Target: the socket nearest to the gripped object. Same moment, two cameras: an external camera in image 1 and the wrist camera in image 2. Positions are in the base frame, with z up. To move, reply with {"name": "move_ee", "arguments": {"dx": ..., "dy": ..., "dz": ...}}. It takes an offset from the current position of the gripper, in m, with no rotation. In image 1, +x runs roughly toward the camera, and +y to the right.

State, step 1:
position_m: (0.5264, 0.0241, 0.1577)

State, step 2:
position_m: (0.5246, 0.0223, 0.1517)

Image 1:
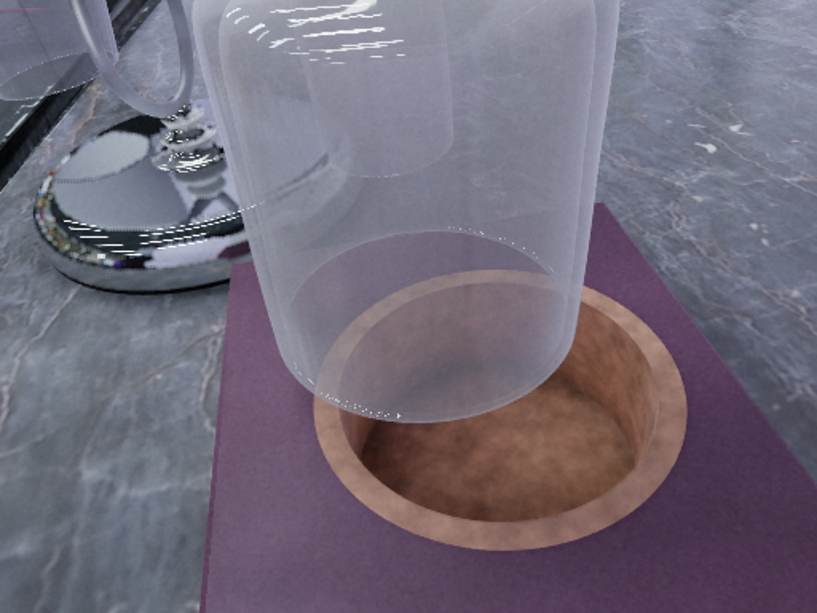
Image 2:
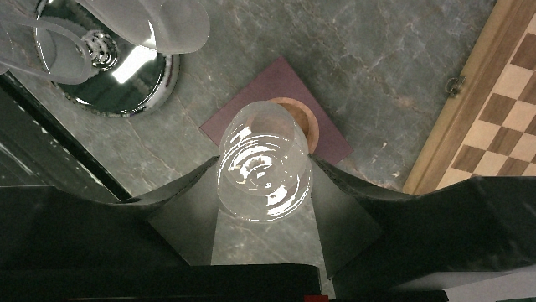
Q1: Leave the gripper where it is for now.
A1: {"name": "move_ee", "arguments": {"dx": 0.0000, "dy": 0.0000, "dz": 0.0000}}

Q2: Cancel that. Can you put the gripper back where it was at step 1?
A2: {"name": "move_ee", "arguments": {"dx": 0.0018, "dy": 0.0018, "dz": 0.0060}}
